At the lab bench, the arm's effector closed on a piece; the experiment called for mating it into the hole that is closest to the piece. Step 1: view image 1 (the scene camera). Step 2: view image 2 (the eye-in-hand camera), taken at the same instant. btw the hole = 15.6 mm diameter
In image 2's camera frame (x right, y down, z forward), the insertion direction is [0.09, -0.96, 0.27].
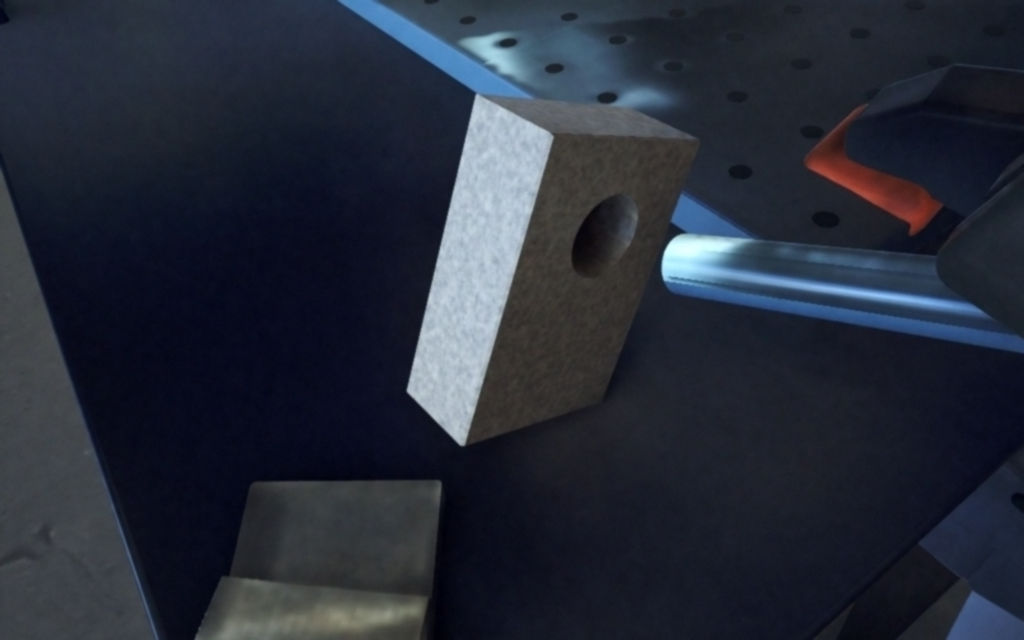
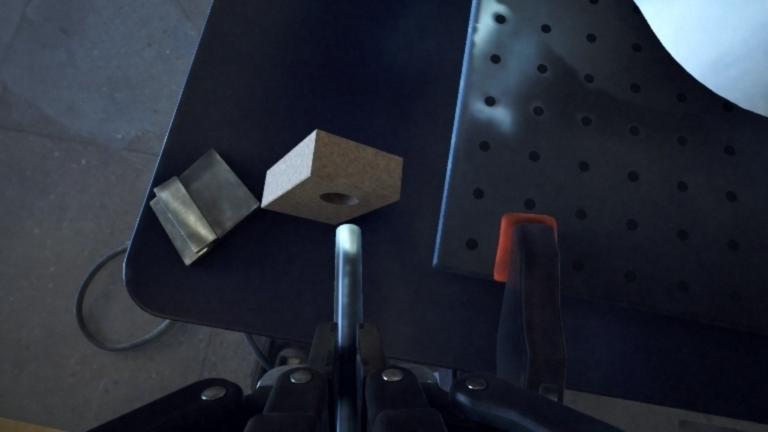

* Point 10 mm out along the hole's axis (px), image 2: (335, 223)
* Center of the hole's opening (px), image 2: (338, 199)
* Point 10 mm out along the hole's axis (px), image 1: (649, 263)
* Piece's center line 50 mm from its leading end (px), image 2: (348, 353)
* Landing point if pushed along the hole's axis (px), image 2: (351, 202)
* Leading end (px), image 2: (348, 230)

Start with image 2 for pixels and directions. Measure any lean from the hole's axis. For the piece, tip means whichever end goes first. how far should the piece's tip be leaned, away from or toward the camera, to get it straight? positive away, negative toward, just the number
-21°
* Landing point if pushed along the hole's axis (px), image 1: (627, 232)
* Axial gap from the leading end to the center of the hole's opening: 12.0 mm
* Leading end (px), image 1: (680, 263)

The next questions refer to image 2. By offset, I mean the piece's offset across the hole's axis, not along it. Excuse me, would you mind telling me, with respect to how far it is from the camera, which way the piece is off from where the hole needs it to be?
Too far from the camera

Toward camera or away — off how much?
2.0 mm away from the camera.

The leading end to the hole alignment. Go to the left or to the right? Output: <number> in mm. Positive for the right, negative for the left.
-5.3
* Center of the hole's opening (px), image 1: (605, 237)

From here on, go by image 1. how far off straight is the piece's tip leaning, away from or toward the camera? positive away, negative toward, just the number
+13°

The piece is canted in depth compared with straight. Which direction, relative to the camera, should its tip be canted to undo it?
Toward the camera
